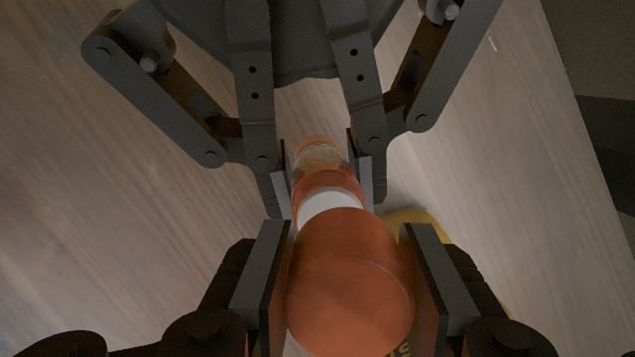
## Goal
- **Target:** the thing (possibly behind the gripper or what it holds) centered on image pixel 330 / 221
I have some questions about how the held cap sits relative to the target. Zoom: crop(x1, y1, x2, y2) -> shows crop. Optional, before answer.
crop(200, 100, 450, 350)
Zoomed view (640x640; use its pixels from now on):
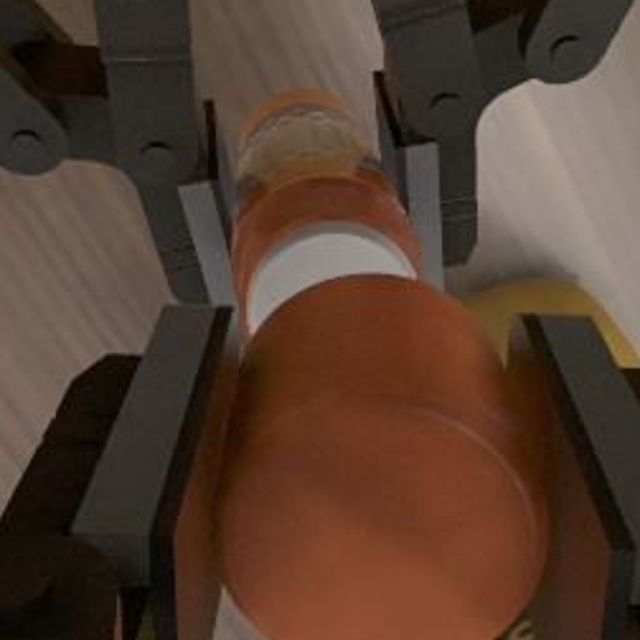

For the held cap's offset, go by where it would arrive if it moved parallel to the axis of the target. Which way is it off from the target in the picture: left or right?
Right

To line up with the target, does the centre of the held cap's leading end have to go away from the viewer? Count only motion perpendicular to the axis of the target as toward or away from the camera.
Yes

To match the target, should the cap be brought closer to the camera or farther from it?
Farther

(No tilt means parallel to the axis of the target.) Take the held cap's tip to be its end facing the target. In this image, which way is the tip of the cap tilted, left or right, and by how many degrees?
Right, 4 degrees

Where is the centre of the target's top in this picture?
(333, 310)

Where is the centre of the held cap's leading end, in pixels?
(370, 398)

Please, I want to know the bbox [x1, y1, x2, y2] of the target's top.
[246, 227, 421, 390]

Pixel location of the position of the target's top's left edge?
(247, 327)

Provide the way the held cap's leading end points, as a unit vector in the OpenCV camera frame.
[0.04, -0.29, 0.96]

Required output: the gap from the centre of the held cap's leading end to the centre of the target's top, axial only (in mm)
28.8 mm

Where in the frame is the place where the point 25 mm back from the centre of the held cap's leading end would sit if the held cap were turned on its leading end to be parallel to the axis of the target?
(401, 540)

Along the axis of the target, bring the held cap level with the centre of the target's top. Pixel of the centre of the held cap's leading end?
(348, 298)
